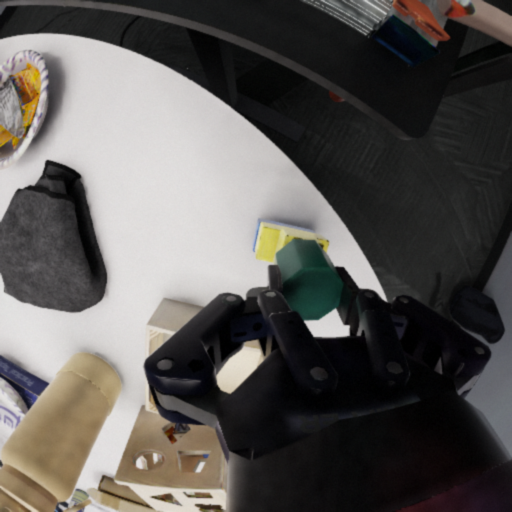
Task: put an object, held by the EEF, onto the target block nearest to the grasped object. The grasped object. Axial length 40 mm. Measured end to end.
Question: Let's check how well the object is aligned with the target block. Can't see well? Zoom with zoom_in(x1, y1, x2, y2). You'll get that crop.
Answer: zoom_in(240, 210, 340, 310)
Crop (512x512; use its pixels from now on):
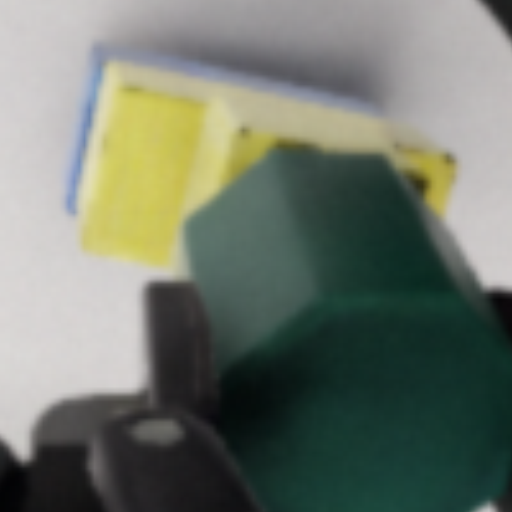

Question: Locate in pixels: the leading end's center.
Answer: [310, 274]

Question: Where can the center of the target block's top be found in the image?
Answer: [308, 248]

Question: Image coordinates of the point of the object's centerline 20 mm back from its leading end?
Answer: [334, 349]

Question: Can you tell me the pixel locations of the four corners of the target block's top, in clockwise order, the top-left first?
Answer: [234, 125], [435, 174], [376, 363], [181, 322]

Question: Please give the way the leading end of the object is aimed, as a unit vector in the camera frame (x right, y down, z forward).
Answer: [-0.01, -0.44, 0.90]

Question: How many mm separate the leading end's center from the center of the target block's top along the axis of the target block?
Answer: 11 mm

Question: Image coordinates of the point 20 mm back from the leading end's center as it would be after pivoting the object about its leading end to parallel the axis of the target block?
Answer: [341, 324]

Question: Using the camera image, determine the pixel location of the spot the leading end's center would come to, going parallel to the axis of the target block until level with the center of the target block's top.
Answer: [295, 251]

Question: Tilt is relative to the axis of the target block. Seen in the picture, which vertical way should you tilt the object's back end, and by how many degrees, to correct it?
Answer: Up, 10°

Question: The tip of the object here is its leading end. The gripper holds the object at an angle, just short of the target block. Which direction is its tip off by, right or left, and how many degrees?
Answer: Right, 2 degrees

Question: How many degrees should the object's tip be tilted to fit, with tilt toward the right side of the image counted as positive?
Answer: -2°

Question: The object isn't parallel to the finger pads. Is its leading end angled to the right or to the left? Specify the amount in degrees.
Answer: 1 deg left

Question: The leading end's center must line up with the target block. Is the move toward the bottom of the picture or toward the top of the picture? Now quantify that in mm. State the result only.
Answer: 0 mm
